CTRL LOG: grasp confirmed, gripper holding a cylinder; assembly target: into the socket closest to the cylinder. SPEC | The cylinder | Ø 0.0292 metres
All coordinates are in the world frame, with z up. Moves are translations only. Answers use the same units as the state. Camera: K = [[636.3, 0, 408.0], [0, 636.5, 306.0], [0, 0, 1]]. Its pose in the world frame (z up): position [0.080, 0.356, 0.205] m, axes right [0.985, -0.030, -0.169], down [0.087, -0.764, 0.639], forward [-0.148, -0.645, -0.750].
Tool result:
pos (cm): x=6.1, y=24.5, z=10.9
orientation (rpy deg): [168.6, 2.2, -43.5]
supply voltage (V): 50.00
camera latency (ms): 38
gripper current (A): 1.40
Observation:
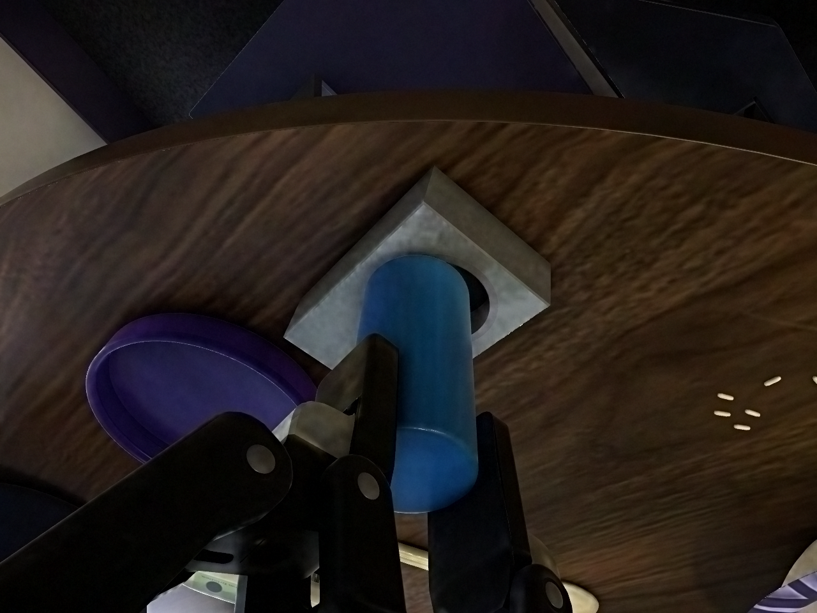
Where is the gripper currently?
x=6.1, y=24.5, z=10.9
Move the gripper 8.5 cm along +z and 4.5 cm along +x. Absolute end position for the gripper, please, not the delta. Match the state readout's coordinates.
x=10.6, y=24.5, z=19.4
